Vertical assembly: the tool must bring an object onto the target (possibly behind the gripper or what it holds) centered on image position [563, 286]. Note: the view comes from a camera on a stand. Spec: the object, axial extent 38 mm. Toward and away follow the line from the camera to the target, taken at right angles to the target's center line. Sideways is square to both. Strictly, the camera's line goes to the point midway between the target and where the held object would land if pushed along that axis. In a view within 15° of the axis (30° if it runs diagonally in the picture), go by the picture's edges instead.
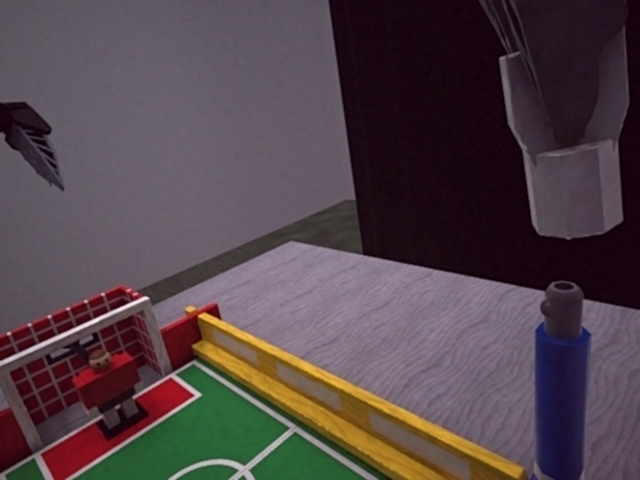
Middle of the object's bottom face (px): (575, 223)
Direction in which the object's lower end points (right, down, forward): [0.27, 0.91, 0.30]
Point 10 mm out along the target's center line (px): (565, 249)
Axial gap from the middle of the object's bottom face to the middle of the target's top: 19 mm
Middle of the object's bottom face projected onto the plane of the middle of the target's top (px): (572, 300)
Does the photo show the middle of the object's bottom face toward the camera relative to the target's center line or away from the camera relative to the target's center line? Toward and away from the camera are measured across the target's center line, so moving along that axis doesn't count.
Toward
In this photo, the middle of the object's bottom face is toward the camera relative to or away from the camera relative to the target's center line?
Toward
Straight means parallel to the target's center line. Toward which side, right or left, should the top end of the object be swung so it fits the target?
right
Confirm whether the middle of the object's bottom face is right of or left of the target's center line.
Right
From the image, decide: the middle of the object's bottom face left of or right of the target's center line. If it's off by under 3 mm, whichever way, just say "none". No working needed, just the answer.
none
